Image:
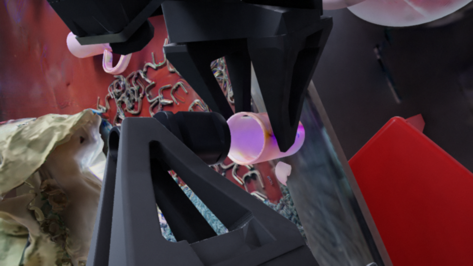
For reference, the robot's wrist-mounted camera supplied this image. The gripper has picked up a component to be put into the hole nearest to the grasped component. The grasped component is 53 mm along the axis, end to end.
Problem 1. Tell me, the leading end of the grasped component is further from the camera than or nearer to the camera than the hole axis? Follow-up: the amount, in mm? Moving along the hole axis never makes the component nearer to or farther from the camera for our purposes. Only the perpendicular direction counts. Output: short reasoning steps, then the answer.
Leading end at (214, 138), hole at (242, 138)
Gap along the axis ≈ 27.6 mm
Pushed straight in, it lands at (242, 135)
Its miss has a component of 0.4 px nearer to the camera
Scale that way ≈ 1.45 px/mm
Offset = 0.4 / 1.45 = 0.3 mm
Answer: Nearer, 0.3 mm
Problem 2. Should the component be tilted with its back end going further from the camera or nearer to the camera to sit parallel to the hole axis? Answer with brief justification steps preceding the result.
If it were straight, the component would be seen about 37° from end-on
It's seen about 50° from end-on
Its back end leans 50 - 37 = 13° further from the camera, so its leading end points nearer to the camera
Answer: Nearer
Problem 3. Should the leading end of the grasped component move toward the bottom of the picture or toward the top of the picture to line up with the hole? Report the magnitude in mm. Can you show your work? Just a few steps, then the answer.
Leading end at (214, 138), hole at (242, 138)
Gap along the axis ≈ 27.6 mm
Pushed straight in, it lands at (242, 135)
Its miss has a component of 2.8 px toward the top of the picture
Scale that way ≈ 1.71 px/mm
Offset = 2.8 / 1.71 = 1.6 mm
Answer: Down, 1.6 mm
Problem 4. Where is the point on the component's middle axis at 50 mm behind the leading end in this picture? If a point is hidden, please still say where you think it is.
(120, 143)
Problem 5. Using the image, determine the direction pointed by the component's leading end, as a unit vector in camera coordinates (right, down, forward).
[0.73, -0.03, 0.69]
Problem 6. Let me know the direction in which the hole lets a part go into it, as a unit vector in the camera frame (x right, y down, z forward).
[0.54, -0.04, 0.84]
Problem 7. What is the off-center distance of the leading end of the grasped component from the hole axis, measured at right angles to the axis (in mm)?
1.6 mm
